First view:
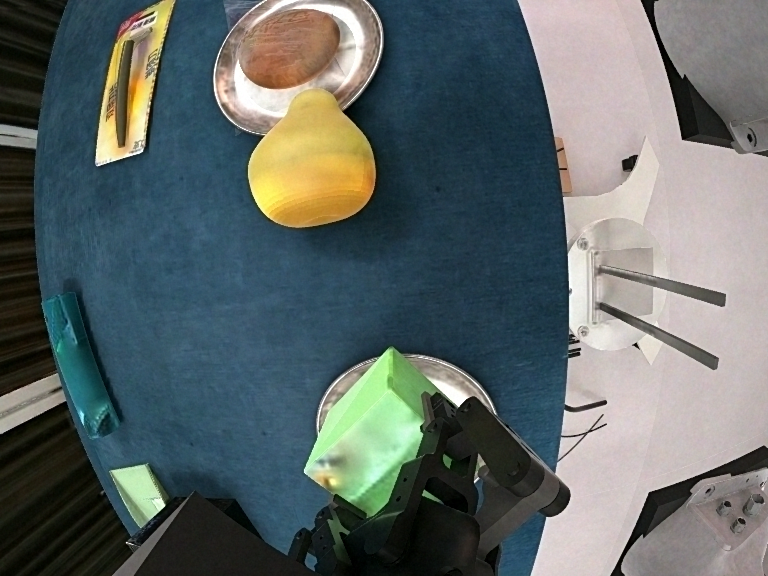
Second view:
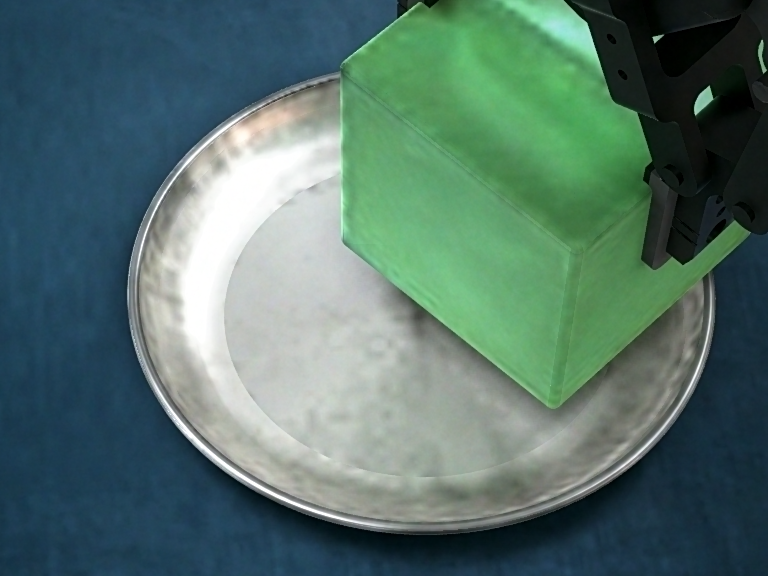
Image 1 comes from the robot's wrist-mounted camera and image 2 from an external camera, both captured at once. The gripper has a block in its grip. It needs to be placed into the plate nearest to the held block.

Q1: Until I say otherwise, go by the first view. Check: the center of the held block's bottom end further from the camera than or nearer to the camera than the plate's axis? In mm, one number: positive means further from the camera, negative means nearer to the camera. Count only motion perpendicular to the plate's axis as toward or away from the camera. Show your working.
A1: The first view: leading end at (394, 411), plate at (406, 440)
The second view: leading end at (545, 238), plate at (421, 280)
Let g be the gap along the axis, d the offset away from the first view's camera, and s the offset to the right in the first view
s ≈ -12.1 mm
In the first view it looks -19.1 mm out along the axis: 0.57 g + 0.82 d + 0.03 s = -19.1
In the second view it looks 28.9 mm across the axis (right is positive): -0.99 d - 0.13 s = 28.9
Solving: g = 6.8 mm, d = -27.6 mm
Answer: -27.6
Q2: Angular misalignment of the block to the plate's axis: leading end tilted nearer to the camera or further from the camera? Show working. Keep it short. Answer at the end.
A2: Leading end at (394, 411)
50 mm back along its center line: (395, 453)
If it were straight, that would be at (383, 453)
The difference has a component of 1.9 px nearer to the camera
At about 1.38 px/mm, that's 1.9 / 1.38 = 1.4 mm
Its tail end leans asin(1.4 / 50) = 2° that way, so its leading end points further from the camera
Answer: further
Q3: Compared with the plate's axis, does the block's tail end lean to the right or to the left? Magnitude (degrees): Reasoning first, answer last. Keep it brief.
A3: Leading end at (394, 411)
50 mm back along its center line: (395, 453)
If it were straight, that would be at (383, 453)
The difference has a component of 11.6 px to the right
At about 1.79 px/mm, that's 11.6 / 1.79 = 6.5 mm
Its tail end leans asin(6.5 / 50) = 7° that way, so its leading end points to the left
Answer: right, 7°
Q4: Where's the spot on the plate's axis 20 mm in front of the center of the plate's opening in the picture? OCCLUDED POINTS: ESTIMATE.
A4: (403, 456)
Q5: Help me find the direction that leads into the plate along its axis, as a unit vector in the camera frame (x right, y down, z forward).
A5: [0.15, -0.15, 0.98]
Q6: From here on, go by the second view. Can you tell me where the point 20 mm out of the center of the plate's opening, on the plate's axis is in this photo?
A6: (423, 228)
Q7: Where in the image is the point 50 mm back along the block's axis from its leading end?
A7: (561, 122)
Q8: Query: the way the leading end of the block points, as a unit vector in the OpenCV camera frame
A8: [-0.02, 0.49, 0.87]
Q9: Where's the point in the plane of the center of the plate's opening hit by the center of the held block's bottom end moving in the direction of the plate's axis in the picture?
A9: (544, 256)
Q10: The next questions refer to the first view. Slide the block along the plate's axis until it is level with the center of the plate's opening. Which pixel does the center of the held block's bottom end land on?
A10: (395, 406)
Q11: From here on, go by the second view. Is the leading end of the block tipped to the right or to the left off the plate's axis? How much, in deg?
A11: left, 1°
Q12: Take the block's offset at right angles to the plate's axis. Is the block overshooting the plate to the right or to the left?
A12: right
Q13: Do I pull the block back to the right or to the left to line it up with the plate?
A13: left
